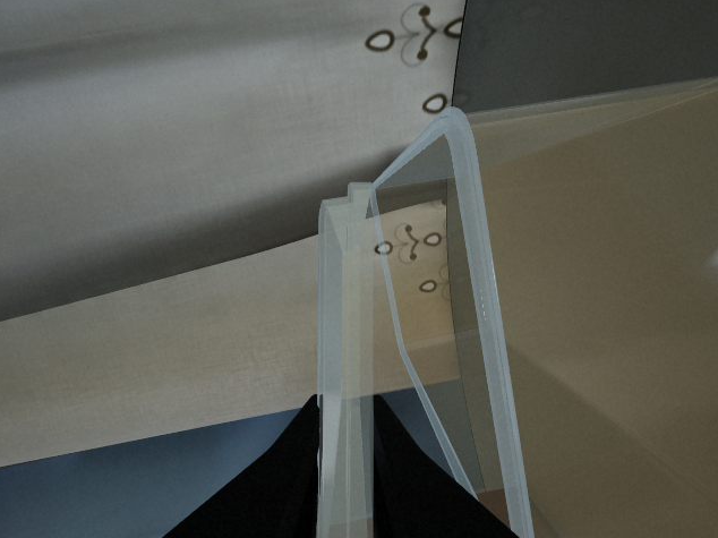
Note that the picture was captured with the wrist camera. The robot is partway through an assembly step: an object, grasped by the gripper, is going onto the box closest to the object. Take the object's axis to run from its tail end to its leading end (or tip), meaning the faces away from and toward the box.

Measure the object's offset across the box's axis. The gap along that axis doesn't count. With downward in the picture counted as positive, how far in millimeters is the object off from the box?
+12.9 mm
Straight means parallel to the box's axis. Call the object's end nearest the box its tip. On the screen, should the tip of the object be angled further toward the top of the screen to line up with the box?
Yes
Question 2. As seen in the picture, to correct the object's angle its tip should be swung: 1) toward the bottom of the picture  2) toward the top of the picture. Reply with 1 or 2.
2
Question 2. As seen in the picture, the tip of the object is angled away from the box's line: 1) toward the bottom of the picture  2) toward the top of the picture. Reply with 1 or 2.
1
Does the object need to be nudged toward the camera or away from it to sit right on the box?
Toward it
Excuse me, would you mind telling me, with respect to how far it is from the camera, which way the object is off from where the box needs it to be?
Too far from the camera
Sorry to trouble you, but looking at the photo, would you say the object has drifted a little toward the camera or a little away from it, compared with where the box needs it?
away
